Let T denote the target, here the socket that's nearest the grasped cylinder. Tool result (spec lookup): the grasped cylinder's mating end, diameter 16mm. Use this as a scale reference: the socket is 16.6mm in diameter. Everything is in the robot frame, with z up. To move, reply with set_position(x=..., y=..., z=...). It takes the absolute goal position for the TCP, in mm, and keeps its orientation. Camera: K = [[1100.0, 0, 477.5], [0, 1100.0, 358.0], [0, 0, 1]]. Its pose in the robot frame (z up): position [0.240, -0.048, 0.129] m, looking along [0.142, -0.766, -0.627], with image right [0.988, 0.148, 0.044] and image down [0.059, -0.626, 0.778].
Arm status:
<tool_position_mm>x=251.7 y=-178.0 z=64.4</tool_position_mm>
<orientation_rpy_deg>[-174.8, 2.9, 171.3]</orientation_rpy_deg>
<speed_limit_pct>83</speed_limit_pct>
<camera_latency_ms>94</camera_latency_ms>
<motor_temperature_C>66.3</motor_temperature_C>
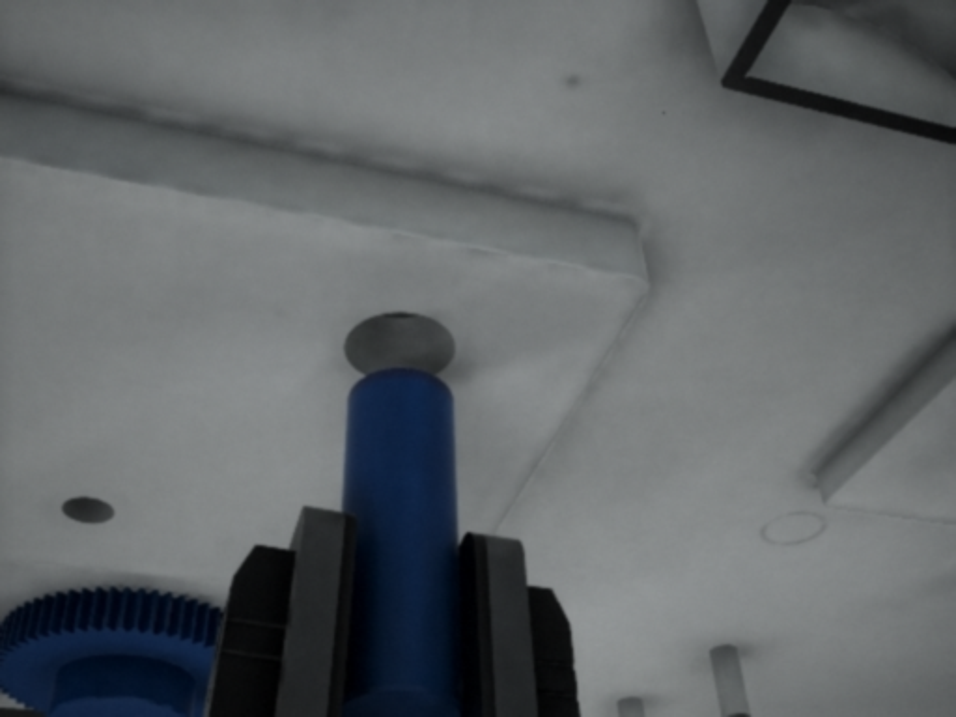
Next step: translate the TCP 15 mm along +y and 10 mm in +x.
set_position(x=261.7, y=-163.0, z=64.4)

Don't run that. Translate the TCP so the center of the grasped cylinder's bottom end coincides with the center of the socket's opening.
set_position(x=251.4, y=-176.3, z=55.8)
